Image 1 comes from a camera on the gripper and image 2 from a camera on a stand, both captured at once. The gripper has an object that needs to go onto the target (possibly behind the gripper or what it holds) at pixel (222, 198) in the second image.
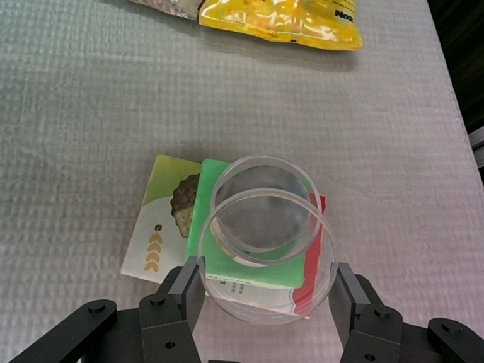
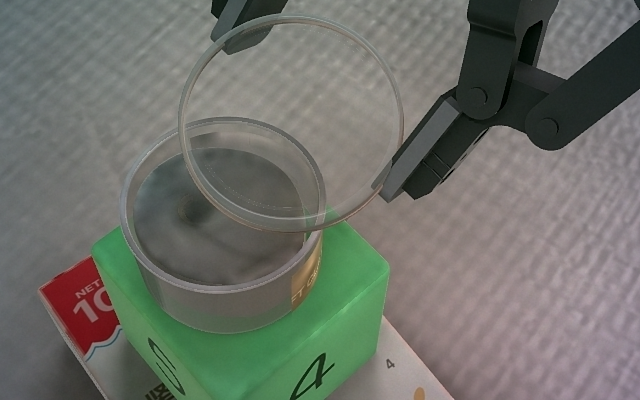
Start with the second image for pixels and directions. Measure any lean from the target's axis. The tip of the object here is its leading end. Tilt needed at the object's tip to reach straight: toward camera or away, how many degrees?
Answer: Toward, 19°
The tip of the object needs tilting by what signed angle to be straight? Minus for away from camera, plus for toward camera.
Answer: +19°
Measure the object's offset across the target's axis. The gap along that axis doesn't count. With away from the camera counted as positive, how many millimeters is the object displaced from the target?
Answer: 14.5 mm
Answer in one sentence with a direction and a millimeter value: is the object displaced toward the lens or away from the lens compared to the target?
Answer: It is displaced 14.5 mm away from the lens.
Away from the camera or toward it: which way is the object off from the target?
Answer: away
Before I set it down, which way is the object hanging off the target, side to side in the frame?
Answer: Right
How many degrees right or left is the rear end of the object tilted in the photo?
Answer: 5° left.
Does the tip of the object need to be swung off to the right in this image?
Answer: No.
